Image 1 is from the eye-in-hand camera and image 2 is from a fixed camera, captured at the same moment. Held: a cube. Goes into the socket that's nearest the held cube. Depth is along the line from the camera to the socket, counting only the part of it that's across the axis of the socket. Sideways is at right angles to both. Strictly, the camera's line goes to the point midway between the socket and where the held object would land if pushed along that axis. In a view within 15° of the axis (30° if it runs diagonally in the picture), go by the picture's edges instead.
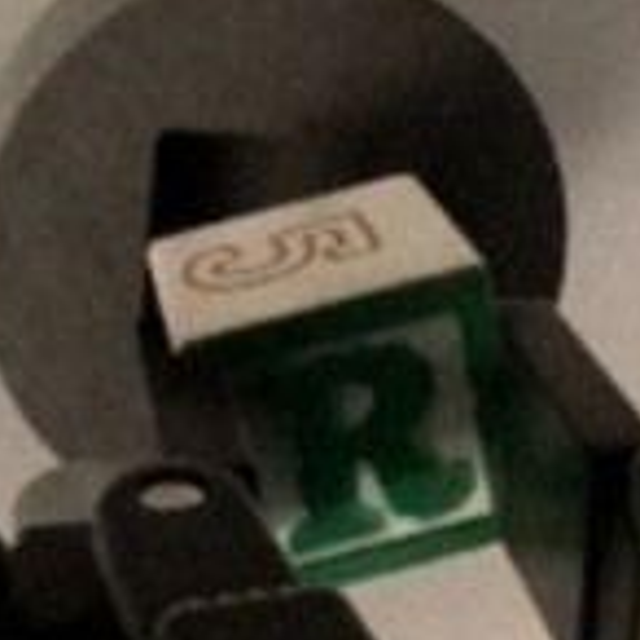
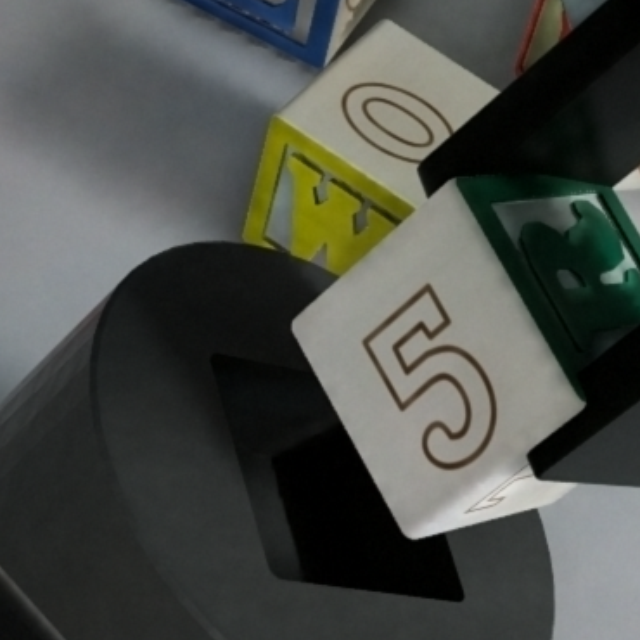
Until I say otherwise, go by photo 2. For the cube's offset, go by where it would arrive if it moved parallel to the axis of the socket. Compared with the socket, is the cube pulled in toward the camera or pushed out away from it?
Pushed out
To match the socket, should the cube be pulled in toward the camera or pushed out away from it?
Pulled in
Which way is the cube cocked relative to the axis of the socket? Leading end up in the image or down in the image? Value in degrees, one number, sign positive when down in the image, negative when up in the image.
-1
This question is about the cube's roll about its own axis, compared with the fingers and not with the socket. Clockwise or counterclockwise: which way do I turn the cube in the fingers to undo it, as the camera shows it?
clockwise
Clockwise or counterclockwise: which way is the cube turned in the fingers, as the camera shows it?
counterclockwise
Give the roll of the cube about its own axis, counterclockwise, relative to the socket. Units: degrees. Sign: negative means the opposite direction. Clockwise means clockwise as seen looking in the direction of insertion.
18
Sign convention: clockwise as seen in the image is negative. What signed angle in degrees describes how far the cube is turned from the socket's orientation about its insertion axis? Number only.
18
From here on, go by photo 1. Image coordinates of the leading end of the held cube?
[308, 331]
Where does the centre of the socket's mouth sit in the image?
[280, 265]
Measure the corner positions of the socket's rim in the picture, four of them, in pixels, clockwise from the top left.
[154, 128], [425, 140], [396, 392], [136, 387]
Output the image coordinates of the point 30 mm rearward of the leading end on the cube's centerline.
[358, 442]
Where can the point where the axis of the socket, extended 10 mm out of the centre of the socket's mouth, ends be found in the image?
[295, 293]
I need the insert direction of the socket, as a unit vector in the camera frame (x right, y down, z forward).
[-0.06, -0.28, 0.96]
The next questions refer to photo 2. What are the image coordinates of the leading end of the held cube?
[422, 416]
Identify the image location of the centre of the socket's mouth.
[338, 478]
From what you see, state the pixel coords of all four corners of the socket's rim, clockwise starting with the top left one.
[207, 351], [398, 388], [467, 603], [272, 580]
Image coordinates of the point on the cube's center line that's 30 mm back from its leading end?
[589, 282]
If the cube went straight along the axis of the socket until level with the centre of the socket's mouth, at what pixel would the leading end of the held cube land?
[355, 473]
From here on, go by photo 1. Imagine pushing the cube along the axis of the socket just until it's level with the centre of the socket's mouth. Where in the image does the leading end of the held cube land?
[288, 291]
